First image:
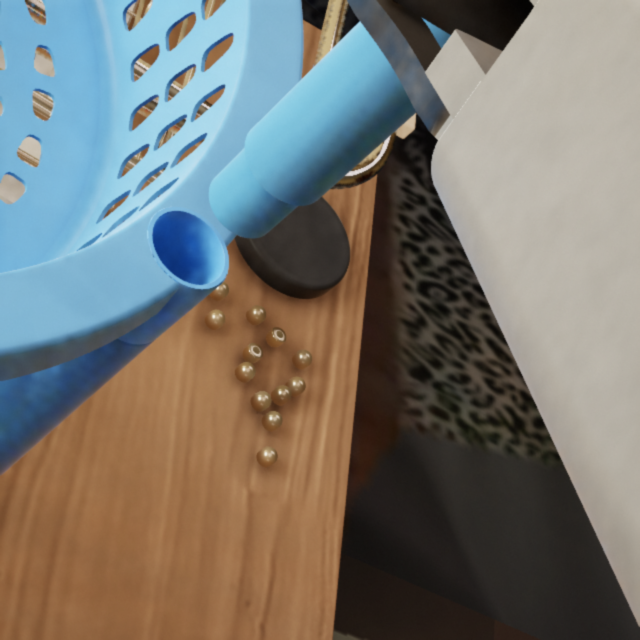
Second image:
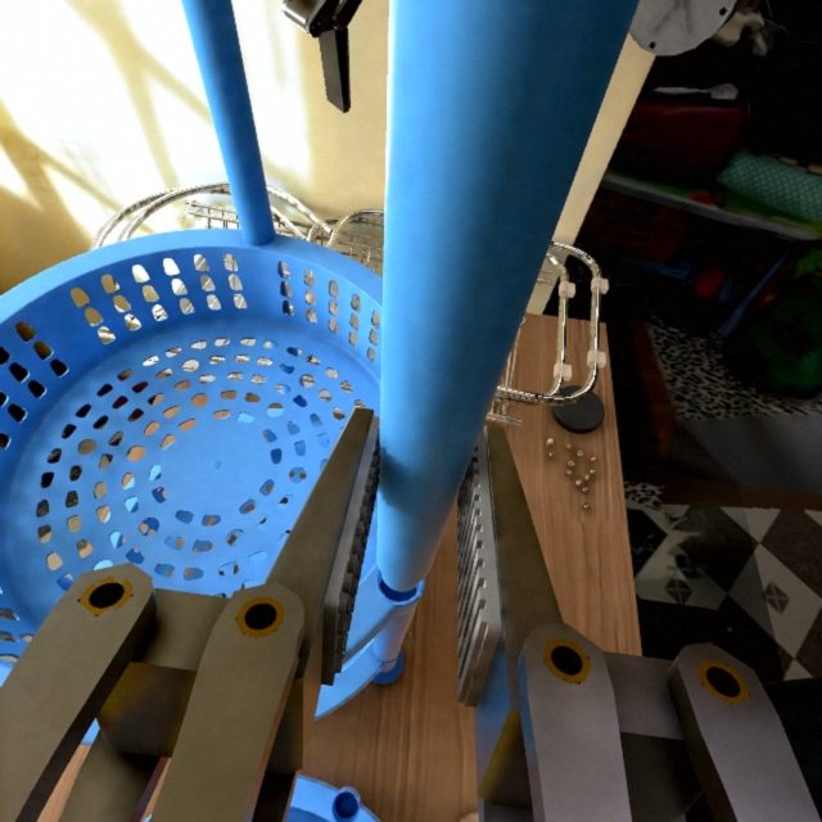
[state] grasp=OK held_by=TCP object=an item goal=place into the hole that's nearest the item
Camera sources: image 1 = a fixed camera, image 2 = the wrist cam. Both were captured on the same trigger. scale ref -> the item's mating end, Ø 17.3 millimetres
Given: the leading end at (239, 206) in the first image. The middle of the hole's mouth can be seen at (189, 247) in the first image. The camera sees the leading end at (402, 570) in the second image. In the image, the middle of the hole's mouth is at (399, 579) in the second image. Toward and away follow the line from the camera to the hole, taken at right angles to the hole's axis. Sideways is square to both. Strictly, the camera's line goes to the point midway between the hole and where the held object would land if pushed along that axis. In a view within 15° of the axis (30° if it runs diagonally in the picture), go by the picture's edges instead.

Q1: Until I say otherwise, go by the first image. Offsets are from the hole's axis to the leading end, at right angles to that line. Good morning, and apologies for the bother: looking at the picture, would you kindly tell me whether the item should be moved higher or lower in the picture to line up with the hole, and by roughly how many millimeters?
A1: Higher, by 1.1 mm
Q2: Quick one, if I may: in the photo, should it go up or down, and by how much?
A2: Up, 1.1 mm
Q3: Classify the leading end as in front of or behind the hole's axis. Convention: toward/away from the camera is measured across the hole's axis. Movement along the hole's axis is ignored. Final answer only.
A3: In front
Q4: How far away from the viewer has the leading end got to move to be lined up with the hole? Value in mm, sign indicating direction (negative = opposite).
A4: +1.7
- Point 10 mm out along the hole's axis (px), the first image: (211, 226)
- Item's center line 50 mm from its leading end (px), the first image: (369, 84)
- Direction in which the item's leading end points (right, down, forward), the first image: [-0.57, 0.46, 0.68]
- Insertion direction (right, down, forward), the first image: [-0.57, 0.46, 0.68]
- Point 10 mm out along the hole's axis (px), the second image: (401, 573)
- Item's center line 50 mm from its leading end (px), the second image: (409, 530)
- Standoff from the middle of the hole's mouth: 22.3 mm
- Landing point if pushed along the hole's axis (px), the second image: (399, 583)
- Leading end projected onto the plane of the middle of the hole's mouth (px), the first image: (188, 254)
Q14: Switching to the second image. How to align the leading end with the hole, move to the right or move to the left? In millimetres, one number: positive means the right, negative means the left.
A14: +0.1
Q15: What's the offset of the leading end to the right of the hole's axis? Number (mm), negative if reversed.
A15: -0.1
